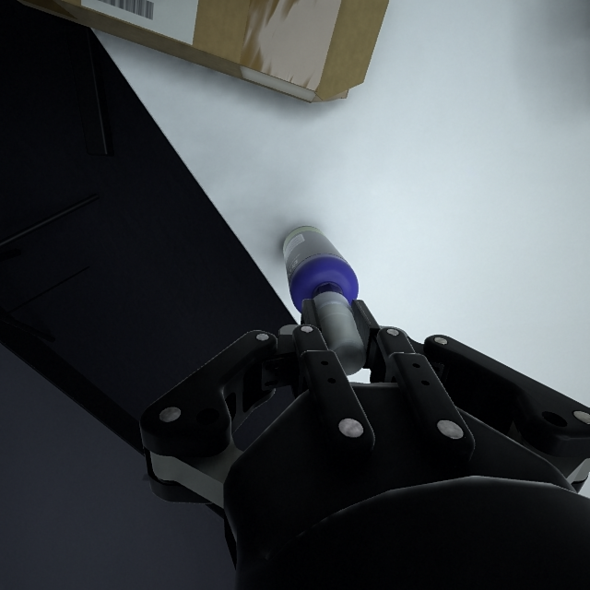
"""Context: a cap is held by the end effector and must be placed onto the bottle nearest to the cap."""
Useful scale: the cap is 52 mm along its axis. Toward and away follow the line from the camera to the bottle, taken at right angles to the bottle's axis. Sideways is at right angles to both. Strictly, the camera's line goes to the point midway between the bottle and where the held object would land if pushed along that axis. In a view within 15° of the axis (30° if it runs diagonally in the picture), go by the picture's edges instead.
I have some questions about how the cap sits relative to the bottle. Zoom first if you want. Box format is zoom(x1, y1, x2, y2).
zoom(240, 260, 380, 400)
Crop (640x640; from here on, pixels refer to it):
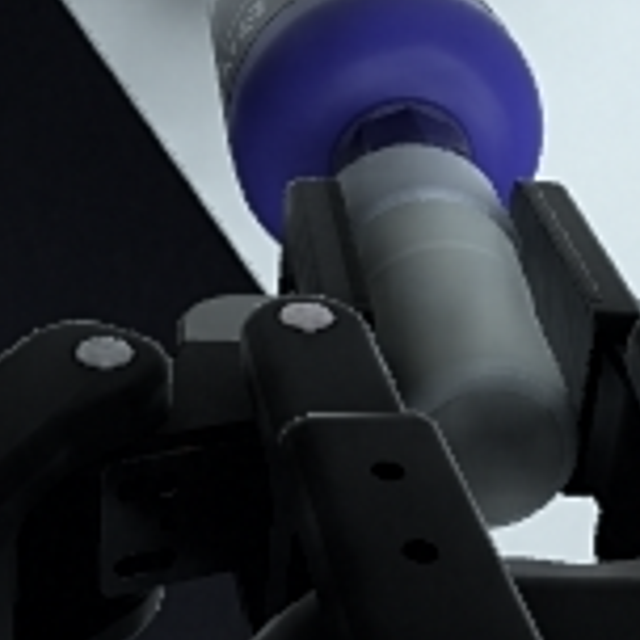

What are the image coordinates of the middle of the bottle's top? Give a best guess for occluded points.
(415, 198)

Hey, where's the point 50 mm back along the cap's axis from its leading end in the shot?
(483, 449)

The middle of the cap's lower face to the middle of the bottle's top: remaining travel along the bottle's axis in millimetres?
16.6 mm

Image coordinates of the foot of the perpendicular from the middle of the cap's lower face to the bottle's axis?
(438, 250)

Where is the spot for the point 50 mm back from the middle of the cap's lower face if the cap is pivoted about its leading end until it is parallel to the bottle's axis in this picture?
(497, 455)

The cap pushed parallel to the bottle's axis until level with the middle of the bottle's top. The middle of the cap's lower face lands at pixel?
(385, 182)

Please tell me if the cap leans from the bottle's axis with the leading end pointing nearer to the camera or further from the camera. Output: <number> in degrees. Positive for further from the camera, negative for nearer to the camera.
1

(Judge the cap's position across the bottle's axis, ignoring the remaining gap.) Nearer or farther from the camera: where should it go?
farther

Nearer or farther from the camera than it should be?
nearer
